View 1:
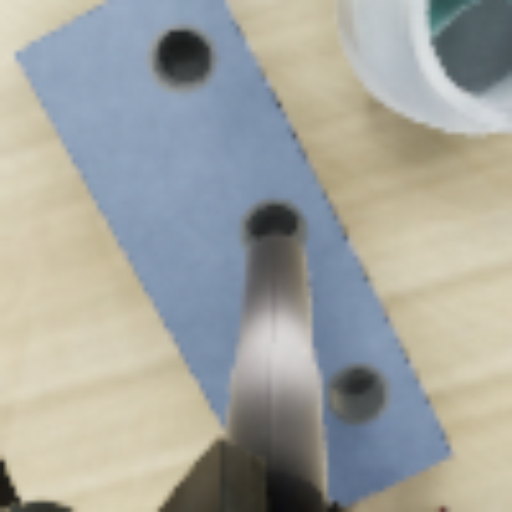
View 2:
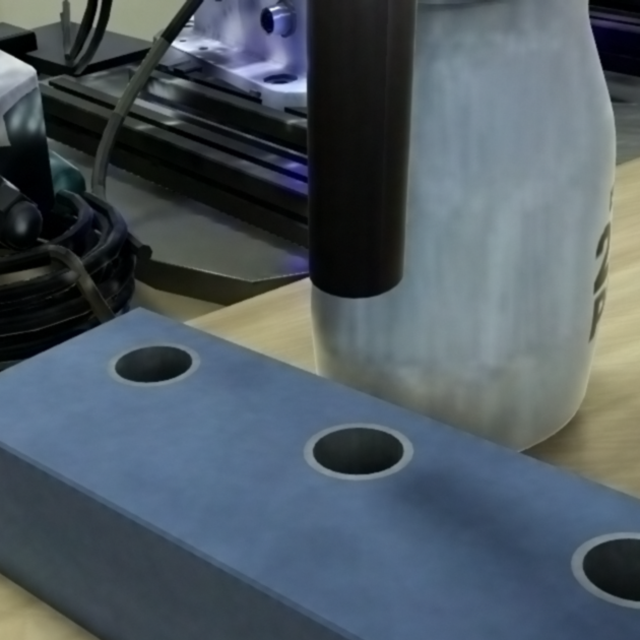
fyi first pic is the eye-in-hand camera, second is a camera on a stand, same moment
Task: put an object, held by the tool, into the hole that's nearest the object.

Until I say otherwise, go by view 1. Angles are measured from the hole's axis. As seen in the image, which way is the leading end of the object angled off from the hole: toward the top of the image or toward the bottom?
top
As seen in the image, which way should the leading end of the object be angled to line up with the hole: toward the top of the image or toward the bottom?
bottom
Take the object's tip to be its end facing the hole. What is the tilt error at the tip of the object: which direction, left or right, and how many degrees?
Right, 1.6°
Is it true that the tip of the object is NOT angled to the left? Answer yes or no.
yes
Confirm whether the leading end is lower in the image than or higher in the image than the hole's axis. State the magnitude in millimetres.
0 mm
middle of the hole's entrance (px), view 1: (274, 232)
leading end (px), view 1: (276, 261)
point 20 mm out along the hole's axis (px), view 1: (275, 249)
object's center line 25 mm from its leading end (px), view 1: (275, 301)
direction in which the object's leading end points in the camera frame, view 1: [0.04, -0.40, 0.92]
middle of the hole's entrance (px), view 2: (358, 450)
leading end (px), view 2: (356, 275)
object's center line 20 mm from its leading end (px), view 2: (358, 156)
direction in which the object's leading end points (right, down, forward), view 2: [0.08, 0.75, 0.65]
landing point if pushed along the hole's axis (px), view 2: (356, 450)
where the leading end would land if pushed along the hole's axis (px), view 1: (273, 232)
